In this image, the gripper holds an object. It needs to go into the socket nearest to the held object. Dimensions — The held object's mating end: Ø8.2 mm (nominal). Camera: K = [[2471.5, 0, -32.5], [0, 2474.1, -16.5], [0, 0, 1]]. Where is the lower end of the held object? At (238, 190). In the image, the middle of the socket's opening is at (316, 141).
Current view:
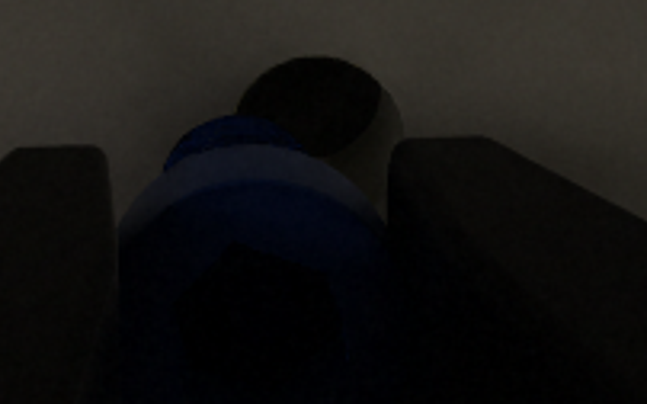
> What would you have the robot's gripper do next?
Swing the object's tail end 3° toward the bottom of the picture, pivoting on its leading end. Shift the object 4.1 mm to the right and 2.2 mm toward the top of the picture. Then push it straight in.
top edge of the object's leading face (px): (239, 111)
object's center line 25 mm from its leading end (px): (254, 315)
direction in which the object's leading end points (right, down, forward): [0.08, -0.13, 0.99]
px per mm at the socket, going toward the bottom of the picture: 18.5
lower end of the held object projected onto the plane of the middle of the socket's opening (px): (237, 180)
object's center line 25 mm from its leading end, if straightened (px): (251, 341)
